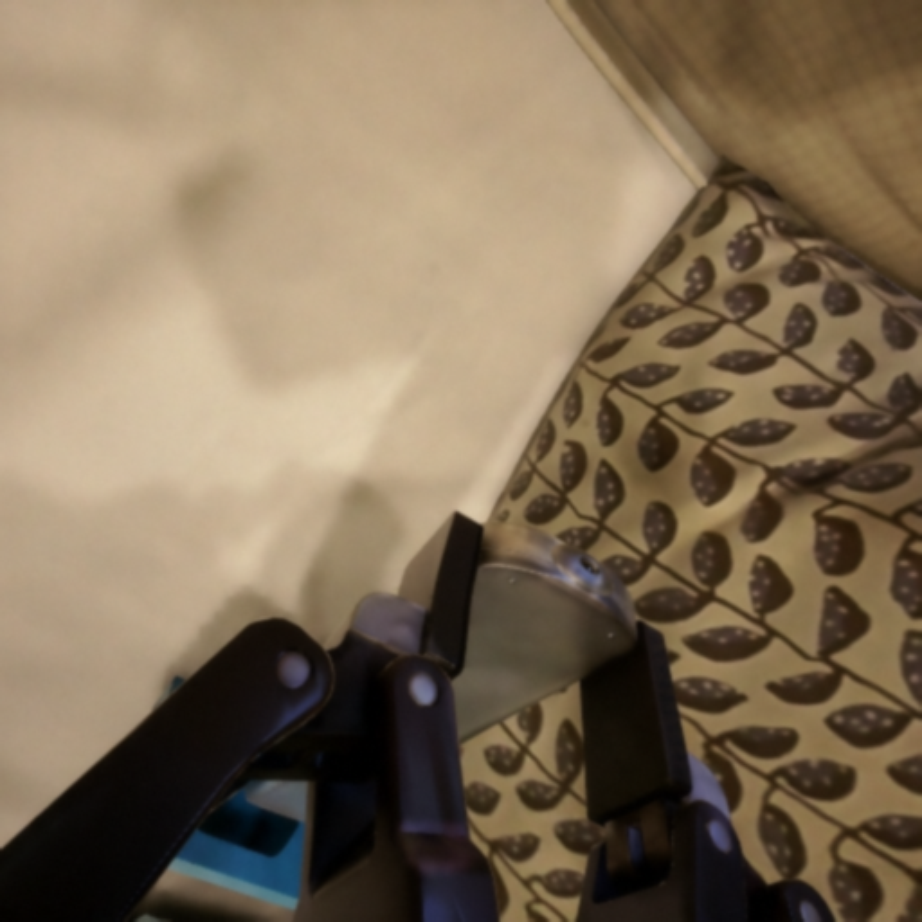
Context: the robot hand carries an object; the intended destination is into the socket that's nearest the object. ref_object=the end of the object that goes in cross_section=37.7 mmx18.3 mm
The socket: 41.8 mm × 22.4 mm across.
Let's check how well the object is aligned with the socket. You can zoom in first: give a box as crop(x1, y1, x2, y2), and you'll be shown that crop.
crop(190, 670, 410, 890)
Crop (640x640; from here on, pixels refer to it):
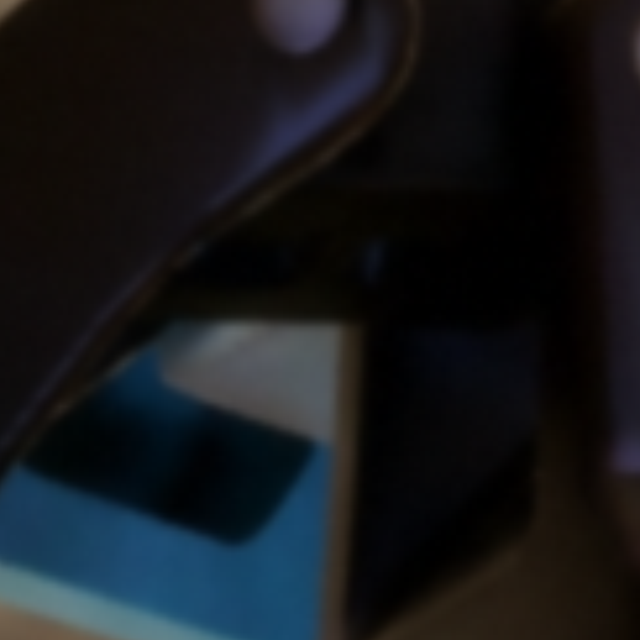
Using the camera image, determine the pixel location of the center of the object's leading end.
(251, 372)
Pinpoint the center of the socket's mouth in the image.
(172, 405)
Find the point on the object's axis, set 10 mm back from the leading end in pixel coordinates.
(282, 350)
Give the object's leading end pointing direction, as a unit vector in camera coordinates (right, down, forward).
[-0.56, 0.60, 0.57]
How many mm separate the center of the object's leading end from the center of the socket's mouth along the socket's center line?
2.1 mm
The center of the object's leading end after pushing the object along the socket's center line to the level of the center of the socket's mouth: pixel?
(243, 373)
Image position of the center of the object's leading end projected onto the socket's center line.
(180, 404)
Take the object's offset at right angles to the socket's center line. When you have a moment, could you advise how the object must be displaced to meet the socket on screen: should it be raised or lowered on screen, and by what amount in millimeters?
Lowered, 2.9 mm
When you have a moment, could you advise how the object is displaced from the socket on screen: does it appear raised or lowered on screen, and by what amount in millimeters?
Raised, 2.9 mm
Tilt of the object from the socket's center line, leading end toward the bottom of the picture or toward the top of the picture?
down
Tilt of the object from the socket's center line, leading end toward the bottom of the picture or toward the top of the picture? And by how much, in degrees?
down, 12 deg
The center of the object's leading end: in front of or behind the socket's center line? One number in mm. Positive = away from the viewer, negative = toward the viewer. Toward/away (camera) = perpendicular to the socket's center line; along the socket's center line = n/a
9.2
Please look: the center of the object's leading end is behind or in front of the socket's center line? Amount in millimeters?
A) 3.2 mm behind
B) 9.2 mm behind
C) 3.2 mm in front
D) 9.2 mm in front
B
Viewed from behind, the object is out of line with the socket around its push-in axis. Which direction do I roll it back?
Counterclockwise
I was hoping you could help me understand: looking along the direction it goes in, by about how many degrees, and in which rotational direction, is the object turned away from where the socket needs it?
2° clockwise
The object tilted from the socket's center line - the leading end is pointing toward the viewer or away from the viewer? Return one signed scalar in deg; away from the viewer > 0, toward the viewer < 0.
8
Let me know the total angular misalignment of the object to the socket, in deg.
15 deg
